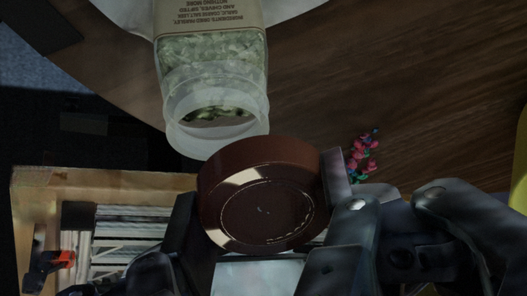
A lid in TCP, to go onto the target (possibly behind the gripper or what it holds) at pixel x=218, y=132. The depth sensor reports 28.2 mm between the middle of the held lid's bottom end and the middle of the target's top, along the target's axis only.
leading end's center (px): (263, 184)
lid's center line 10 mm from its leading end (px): (267, 207)
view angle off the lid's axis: 47 deg
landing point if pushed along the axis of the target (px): (254, 117)
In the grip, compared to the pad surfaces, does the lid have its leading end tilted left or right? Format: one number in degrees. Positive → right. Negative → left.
-2
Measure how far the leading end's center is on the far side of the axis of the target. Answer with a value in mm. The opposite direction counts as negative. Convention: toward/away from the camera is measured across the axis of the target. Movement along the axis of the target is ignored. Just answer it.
-6.7
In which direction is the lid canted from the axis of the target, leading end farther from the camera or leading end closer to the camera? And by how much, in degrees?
12 deg farther
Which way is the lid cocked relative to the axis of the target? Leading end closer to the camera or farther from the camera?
farther
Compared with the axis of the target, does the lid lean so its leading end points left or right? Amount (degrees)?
1 deg left
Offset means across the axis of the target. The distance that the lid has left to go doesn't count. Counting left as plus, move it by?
13.5 mm
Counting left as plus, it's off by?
-13.5 mm
